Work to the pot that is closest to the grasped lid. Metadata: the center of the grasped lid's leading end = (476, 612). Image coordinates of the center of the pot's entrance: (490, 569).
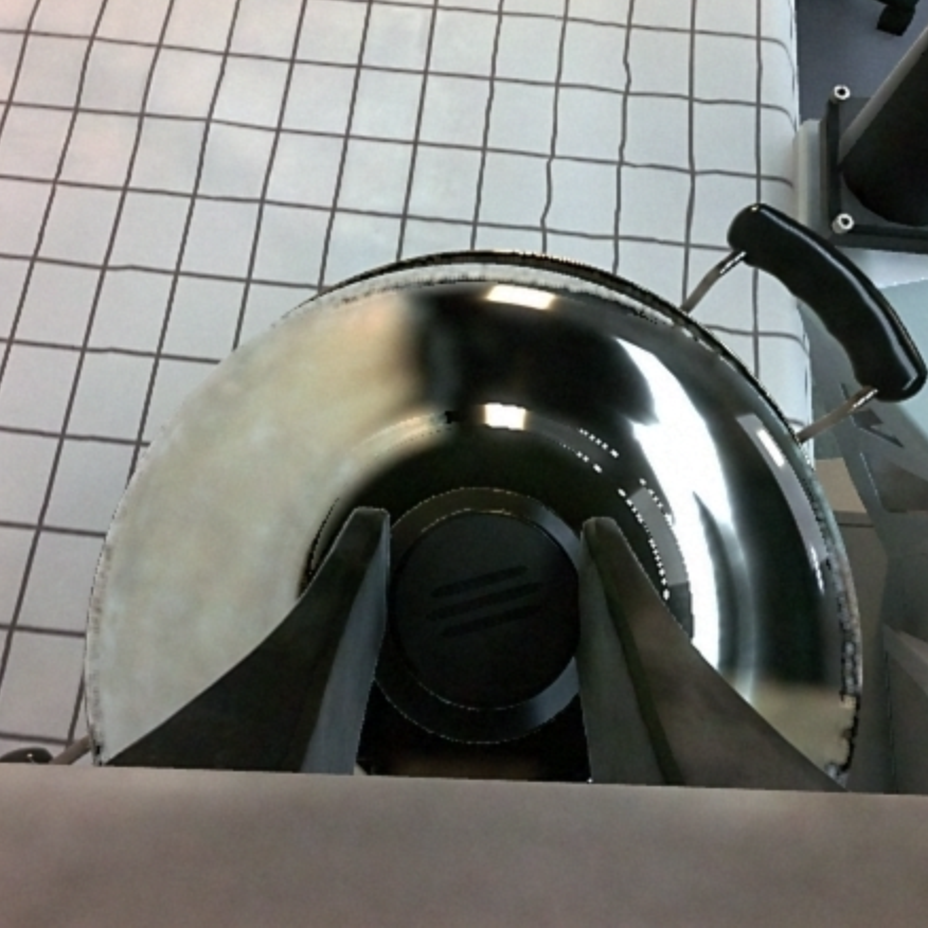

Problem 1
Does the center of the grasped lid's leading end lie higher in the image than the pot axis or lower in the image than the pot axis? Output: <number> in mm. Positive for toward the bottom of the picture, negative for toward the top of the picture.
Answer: 13.7

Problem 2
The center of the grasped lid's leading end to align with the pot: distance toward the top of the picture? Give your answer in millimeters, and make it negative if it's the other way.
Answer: 13.7

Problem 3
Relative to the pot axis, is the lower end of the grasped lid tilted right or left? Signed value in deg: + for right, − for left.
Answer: 0

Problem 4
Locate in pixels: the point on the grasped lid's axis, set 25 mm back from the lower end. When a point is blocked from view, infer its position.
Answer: (478, 610)

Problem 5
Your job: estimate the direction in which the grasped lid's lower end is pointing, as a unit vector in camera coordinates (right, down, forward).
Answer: [-0.02, 0.28, 0.96]

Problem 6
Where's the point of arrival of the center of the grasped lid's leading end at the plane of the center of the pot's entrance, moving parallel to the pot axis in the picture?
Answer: (475, 613)

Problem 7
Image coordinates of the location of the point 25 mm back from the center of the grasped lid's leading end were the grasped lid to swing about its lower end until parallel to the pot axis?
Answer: (477, 612)
